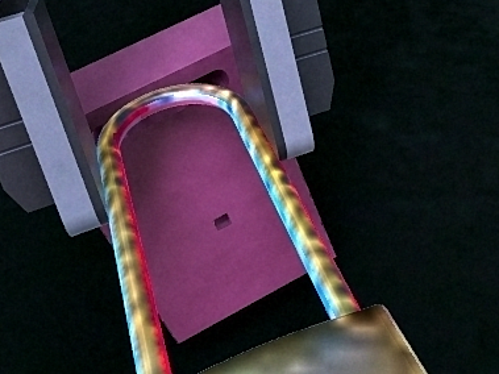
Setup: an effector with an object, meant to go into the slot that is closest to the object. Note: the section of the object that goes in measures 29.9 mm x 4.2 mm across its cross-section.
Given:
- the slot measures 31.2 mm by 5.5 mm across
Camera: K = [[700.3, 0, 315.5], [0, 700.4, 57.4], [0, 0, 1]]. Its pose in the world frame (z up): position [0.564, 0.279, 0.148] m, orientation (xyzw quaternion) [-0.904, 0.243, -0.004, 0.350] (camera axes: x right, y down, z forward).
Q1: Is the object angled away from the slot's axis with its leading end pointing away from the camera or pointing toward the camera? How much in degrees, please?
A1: 2 deg toward
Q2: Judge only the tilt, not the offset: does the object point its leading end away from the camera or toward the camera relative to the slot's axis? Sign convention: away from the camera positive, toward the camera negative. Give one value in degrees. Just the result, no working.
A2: -2
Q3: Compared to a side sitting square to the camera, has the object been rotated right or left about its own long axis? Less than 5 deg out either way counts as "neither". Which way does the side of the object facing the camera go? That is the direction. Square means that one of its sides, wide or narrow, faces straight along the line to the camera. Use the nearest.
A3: right
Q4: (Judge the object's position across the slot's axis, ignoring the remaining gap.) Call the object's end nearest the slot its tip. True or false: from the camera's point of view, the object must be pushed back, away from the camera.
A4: True
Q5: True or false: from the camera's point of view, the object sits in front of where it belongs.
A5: True
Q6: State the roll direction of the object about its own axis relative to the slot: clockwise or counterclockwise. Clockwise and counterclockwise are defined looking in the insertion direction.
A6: clockwise
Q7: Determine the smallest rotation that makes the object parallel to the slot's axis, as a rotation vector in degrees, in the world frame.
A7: [-2, 0, 0]
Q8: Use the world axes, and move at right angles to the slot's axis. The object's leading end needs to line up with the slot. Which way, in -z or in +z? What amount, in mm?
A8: 5.1 mm -z
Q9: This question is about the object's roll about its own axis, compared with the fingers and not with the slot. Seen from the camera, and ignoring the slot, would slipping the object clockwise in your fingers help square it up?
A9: No
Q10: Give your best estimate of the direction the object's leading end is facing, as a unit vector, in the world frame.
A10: [0.00, 0.97, -0.25]
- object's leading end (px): (160, 93)
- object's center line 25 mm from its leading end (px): (190, 164)
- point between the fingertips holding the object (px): (180, 141)
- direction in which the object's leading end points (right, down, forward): [-0.39, -0.46, 0.80]
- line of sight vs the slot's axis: 32 deg
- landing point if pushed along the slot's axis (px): (157, 86)
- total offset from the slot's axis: 5.5 mm
